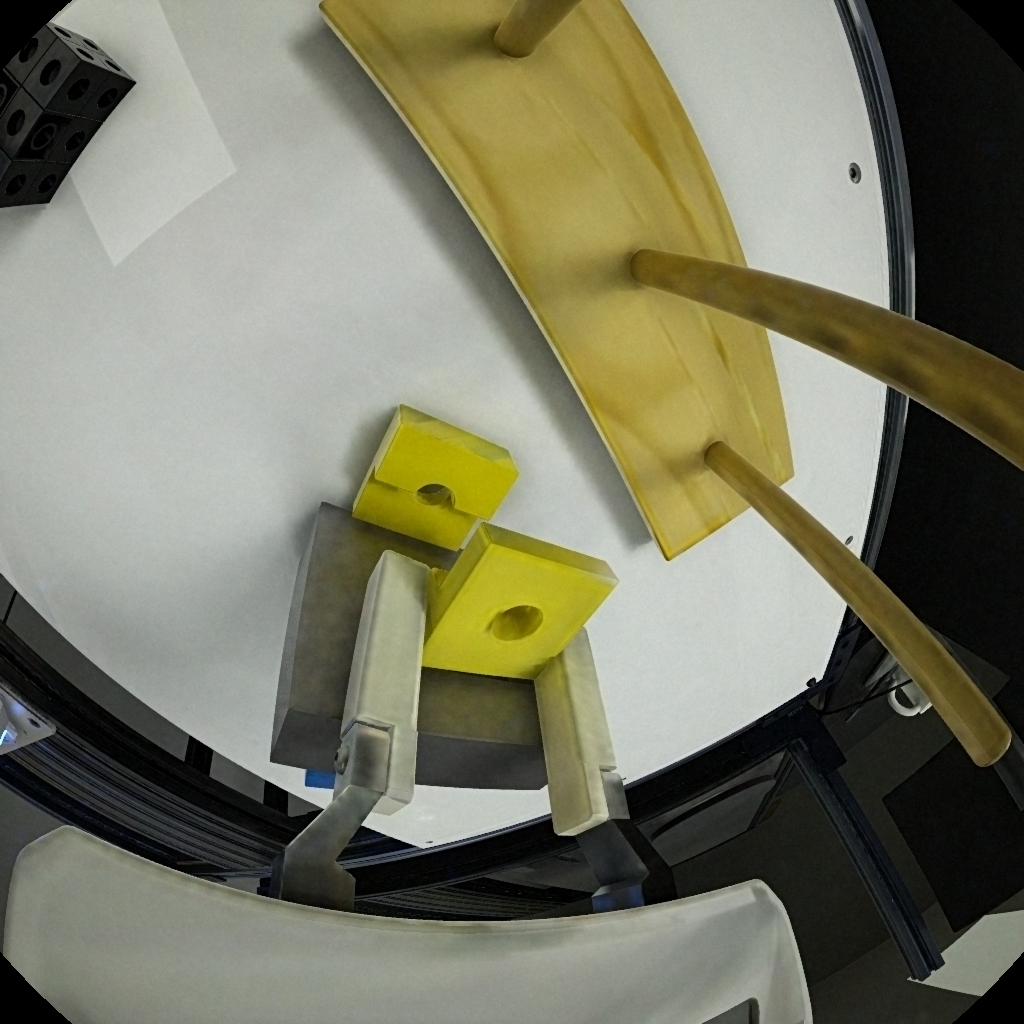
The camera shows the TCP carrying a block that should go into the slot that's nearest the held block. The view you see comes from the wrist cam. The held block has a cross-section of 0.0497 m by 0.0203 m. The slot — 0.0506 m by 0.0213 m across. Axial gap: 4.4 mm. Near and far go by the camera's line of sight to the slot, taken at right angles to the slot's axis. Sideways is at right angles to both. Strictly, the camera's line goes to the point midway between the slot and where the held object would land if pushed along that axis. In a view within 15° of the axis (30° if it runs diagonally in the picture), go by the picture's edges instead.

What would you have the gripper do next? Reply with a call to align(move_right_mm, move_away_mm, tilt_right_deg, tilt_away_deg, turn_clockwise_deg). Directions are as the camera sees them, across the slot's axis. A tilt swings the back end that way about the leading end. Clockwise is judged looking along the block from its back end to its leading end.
align(-0.3, 4.3, 0, -2, 5)
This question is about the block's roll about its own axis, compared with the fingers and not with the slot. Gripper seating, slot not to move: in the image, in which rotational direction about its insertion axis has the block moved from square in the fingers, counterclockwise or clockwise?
Counterclockwise
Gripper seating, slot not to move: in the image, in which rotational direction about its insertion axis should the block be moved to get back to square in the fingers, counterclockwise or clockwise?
Clockwise
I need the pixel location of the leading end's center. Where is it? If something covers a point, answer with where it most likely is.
(470, 651)
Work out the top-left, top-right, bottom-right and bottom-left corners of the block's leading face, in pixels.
(401, 618), (518, 639), (535, 680), (410, 665)
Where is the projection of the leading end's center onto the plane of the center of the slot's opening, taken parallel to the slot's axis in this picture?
(465, 659)
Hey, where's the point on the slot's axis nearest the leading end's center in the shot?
(474, 645)
